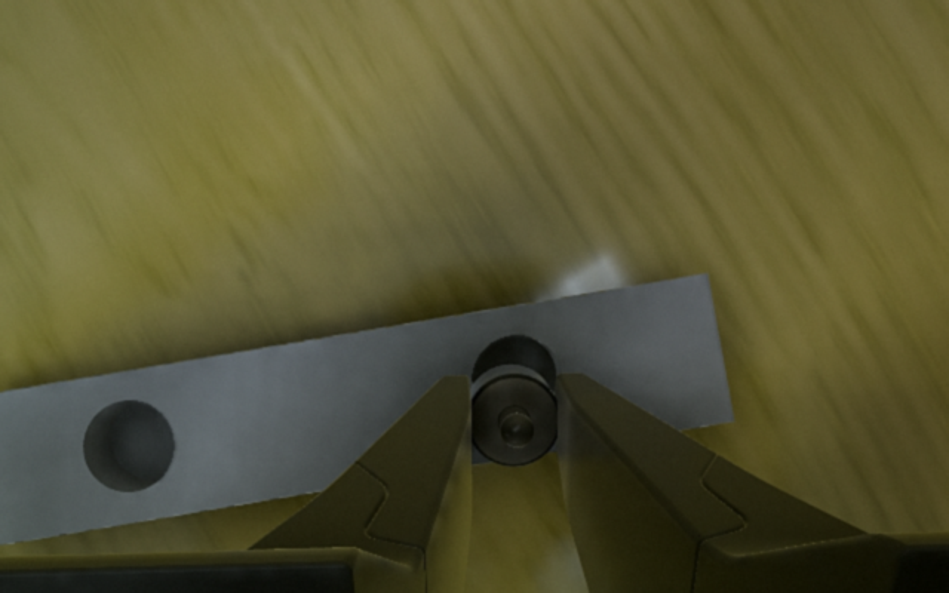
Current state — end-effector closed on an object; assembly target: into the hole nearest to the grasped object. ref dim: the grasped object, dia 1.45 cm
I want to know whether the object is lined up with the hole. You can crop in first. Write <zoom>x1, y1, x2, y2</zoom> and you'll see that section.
<zoom>380, 280, 600, 500</zoom>
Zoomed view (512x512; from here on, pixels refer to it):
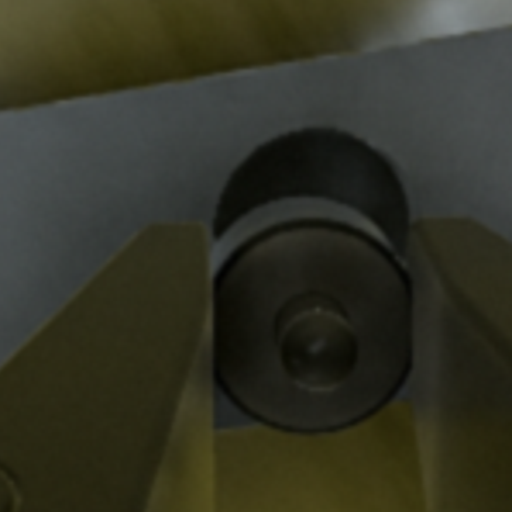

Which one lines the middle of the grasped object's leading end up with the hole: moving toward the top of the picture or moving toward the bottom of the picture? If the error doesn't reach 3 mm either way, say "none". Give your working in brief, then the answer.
Leading end at (301, 296), hole at (319, 234)
Gap along the axis ≈ 2.5 mm
Pushed straight in, it lands at (300, 292)
Its miss has a component of 57.7 px toward the bottom of the picture
Scale that way ≈ 13.96 px/mm
Offset = 57.7 / 13.96 = 4.1 mm
So: Up

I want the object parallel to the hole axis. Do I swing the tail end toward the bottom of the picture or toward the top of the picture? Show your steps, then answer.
Leading end at (301, 296)
10 mm back along its center line: (313, 335)
If it were straight, that would be at (309, 314)
The difference has a component of 20.8 px toward the bottom of the picture
At about 15.62 px/mm, that's 20.8 / 15.62 = 1.3 mm
Its tail end leans asin(1.3 / 10) = 7° that way, so its leading end points toward the top of the picture
So: Up

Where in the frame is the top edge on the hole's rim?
(318, 128)

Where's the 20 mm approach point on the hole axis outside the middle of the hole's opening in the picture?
(338, 261)

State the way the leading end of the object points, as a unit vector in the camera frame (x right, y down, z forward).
[-0.03, -0.09, 1.00]

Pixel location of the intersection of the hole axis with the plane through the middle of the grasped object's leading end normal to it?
(321, 237)
